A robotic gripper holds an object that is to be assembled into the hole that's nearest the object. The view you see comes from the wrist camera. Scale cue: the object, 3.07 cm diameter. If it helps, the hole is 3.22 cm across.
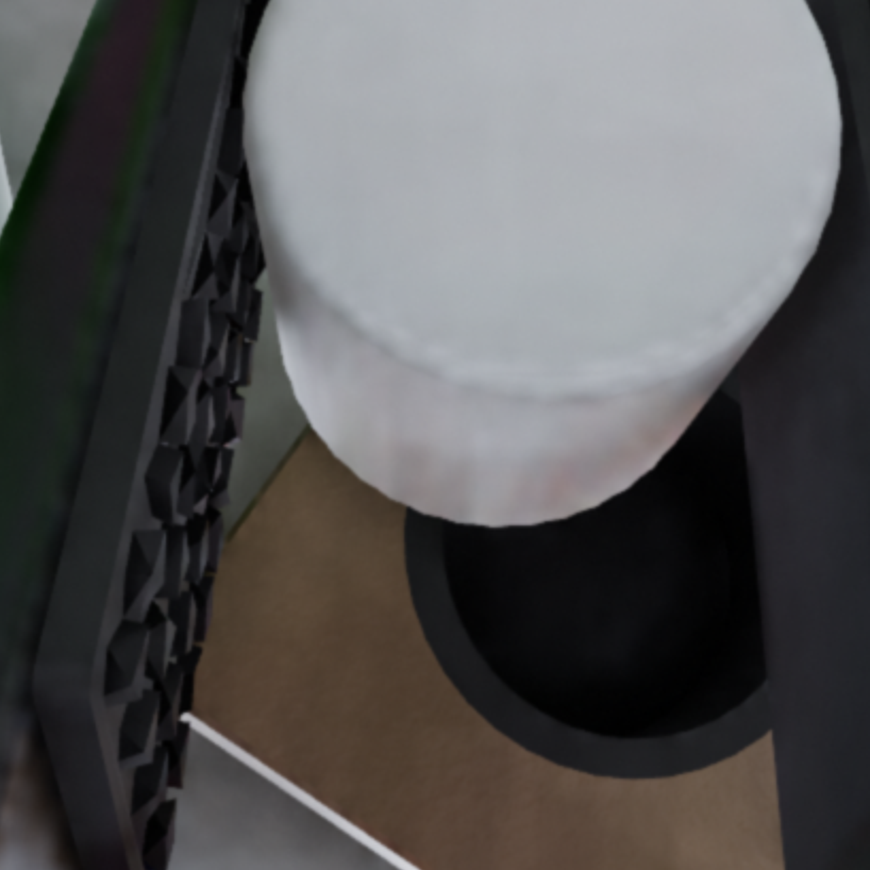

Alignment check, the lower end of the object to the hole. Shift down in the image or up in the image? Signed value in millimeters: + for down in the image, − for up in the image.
12

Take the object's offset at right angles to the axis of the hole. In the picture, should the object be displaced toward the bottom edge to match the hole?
Yes

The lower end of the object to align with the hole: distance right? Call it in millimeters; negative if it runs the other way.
16

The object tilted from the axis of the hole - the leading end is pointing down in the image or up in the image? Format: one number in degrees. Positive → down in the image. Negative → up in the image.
0

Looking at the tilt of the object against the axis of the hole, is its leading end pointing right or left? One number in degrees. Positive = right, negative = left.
7

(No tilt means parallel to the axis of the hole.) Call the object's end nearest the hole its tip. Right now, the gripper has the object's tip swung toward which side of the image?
Right

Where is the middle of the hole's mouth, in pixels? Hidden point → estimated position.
[631, 541]

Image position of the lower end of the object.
[497, 314]

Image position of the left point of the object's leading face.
[278, 309]

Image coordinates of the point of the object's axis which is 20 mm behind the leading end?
[523, 207]

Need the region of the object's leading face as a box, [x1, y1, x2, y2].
[279, 117, 710, 529]

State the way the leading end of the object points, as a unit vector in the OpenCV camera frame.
[-0.08, 0.28, 0.96]

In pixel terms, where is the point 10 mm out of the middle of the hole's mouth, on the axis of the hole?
[667, 521]

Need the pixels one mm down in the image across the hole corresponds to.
11.8

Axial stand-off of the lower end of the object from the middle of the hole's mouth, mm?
22 mm

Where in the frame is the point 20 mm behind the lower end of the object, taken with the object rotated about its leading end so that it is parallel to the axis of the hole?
[564, 212]

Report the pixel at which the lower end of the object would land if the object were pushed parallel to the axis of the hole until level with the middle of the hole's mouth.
[448, 390]
